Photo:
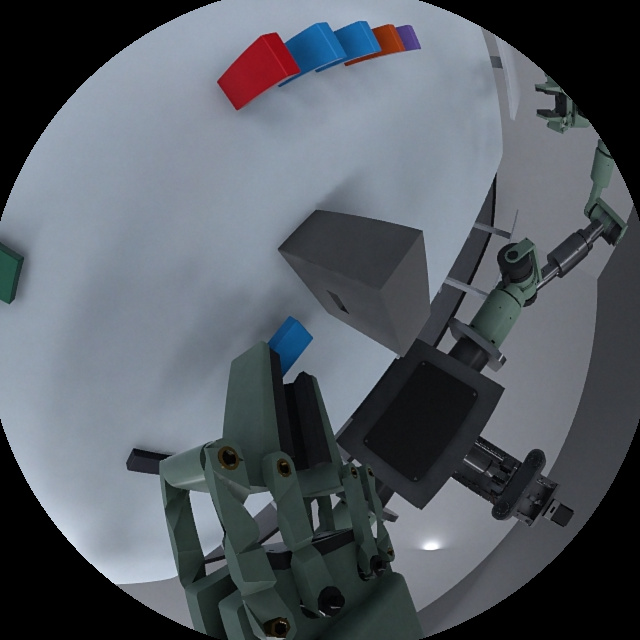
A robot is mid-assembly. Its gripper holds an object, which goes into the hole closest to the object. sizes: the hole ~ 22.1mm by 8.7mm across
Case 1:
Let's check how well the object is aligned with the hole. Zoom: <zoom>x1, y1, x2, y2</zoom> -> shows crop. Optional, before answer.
<zoom>240, 200, 400, 360</zoom>
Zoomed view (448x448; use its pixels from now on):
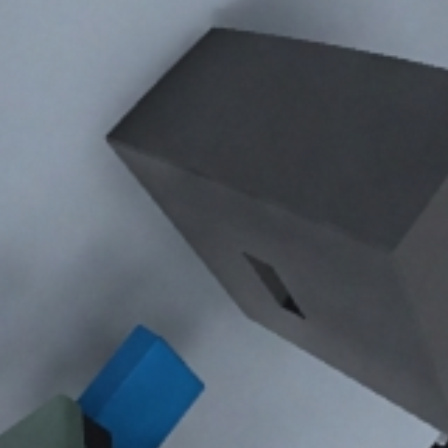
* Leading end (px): [174, 355]
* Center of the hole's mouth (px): [275, 287]
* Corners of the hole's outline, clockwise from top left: [240, 250], [271, 265], [307, 320], [279, 305]
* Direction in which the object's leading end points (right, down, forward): [0.60, -0.77, 0.21]

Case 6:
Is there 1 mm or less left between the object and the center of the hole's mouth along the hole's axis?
No
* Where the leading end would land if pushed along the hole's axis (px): [253, 258]
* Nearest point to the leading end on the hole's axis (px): [201, 380]

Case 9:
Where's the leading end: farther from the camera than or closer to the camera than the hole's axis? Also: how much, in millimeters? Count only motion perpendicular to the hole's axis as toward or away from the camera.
Can't tell exactly from this view: somewhere between 12 mm closer and 1 mm closer. A closer look or another angle would help.

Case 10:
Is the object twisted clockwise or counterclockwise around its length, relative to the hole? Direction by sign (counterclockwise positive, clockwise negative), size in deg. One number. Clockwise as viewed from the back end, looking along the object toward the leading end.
-1

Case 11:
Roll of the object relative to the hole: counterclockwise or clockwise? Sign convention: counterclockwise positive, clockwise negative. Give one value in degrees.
-1

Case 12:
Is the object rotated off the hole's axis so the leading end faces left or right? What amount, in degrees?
0 degrees

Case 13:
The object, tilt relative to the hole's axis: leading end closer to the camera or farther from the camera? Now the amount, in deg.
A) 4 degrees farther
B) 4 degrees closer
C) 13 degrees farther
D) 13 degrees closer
A

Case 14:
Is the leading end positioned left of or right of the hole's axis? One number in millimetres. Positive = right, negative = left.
-7

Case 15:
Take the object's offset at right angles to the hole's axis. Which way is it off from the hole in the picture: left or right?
Left
